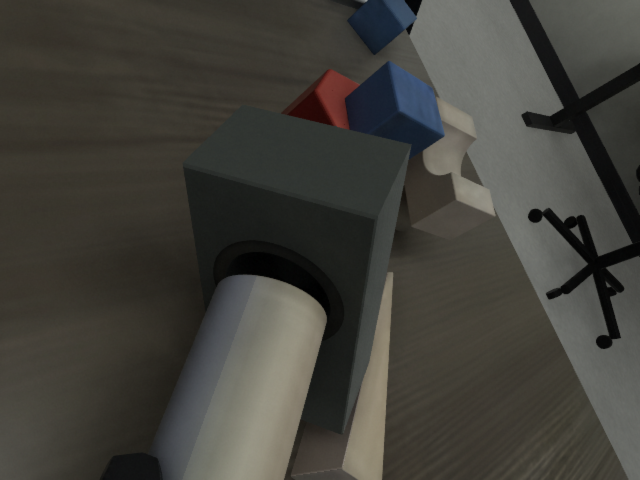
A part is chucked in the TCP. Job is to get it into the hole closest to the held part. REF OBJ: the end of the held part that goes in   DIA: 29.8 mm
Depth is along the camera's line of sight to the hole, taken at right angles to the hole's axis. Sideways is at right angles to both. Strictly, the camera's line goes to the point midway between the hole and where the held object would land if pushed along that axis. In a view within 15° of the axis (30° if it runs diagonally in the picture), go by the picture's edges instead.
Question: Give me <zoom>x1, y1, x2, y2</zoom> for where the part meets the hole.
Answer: <zoom>100, 120, 460, 480</zoom>
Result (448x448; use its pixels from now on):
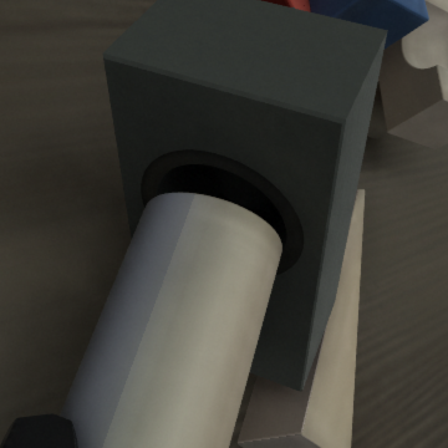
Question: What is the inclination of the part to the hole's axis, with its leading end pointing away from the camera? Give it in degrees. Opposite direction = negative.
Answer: -12
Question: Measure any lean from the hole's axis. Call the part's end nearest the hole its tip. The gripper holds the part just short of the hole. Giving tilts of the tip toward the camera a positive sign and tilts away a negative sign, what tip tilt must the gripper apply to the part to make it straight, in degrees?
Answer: -12°
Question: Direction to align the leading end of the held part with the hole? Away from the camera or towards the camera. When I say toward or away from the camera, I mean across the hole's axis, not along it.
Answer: Away
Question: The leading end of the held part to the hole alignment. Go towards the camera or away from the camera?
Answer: Away
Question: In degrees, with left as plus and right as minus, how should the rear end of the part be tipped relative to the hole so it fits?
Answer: +11°
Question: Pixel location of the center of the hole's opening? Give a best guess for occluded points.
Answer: (219, 218)
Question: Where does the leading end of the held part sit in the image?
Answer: (214, 228)
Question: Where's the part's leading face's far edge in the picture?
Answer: (198, 250)
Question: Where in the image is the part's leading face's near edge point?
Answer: (234, 200)
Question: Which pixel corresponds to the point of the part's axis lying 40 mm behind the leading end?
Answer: (145, 427)
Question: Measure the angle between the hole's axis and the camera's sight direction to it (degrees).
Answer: 53°
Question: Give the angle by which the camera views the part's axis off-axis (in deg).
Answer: 66°
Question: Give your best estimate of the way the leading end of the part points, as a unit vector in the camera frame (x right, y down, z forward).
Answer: [0.25, -0.81, 0.53]
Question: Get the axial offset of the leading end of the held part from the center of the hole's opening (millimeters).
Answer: 4.6 mm
